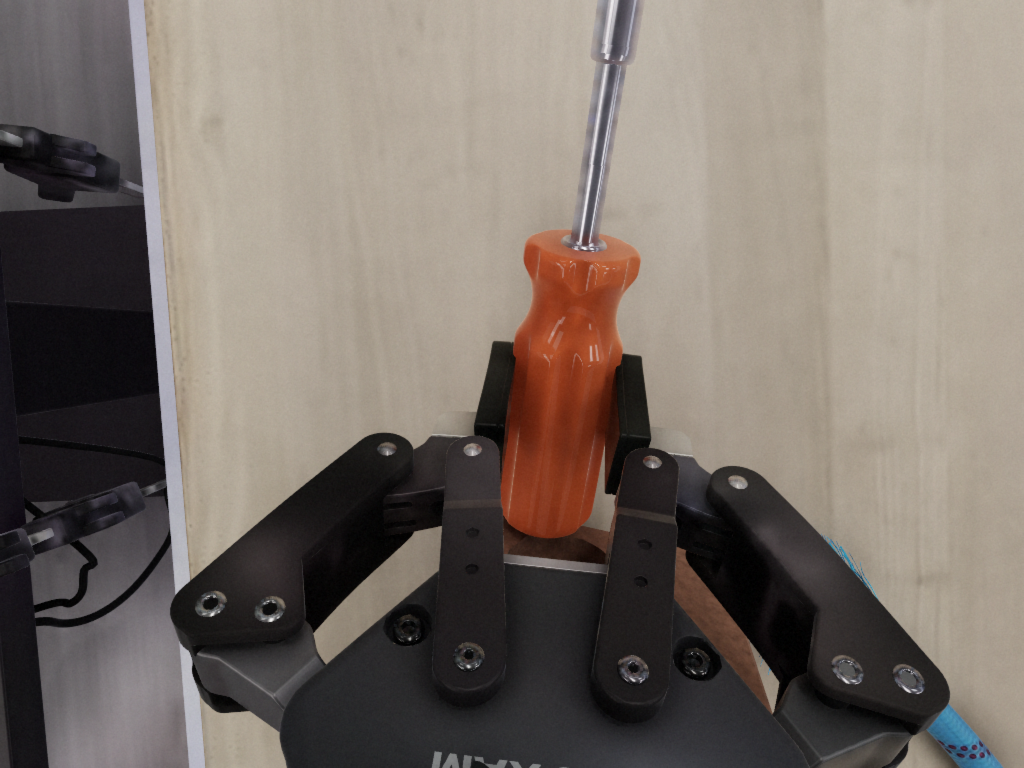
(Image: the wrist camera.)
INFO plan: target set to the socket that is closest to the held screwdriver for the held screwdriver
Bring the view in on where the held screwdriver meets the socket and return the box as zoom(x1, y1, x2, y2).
zoom(200, 110, 810, 720)
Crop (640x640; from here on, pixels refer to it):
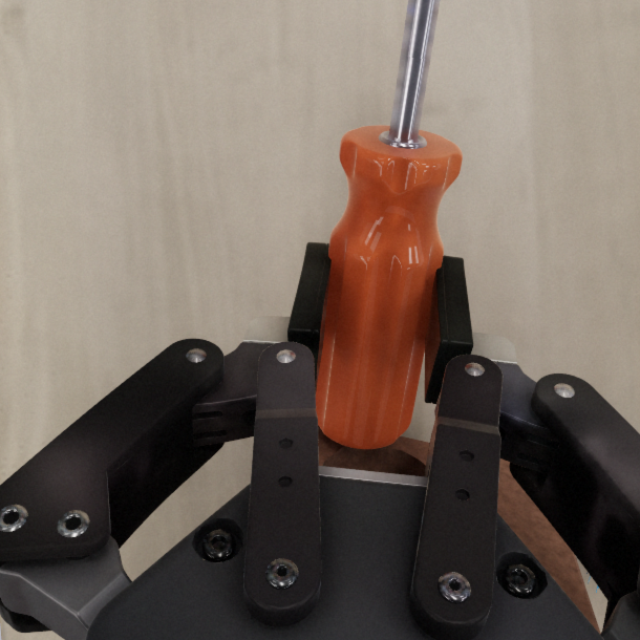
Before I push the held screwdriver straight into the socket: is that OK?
No. Swing the held screwdriver's tail end 6° to the right and 5° further from the camera, pivoting on its leading end. Move the held screwdriver 11.4 mm to the right and 17.3 mm nearer to the camera. Then slide it straight in.
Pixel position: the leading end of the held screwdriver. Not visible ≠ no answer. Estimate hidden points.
[358, 425]
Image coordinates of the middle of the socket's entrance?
[384, 483]
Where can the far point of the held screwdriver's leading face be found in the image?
[366, 401]
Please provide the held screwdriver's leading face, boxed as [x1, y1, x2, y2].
[316, 399, 401, 453]
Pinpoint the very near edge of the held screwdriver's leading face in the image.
[350, 451]
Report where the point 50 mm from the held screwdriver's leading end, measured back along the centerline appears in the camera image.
[382, 272]
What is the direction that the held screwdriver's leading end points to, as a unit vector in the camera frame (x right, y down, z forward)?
[-0.10, 0.88, 0.46]
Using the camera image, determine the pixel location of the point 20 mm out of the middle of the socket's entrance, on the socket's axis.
[403, 423]
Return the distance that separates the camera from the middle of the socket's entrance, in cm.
21.1 cm
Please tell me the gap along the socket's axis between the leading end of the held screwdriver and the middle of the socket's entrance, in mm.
3.9 mm
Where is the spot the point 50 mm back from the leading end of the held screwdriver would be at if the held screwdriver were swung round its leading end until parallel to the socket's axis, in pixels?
[402, 271]
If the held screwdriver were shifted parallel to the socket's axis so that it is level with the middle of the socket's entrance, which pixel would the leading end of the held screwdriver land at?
[355, 435]
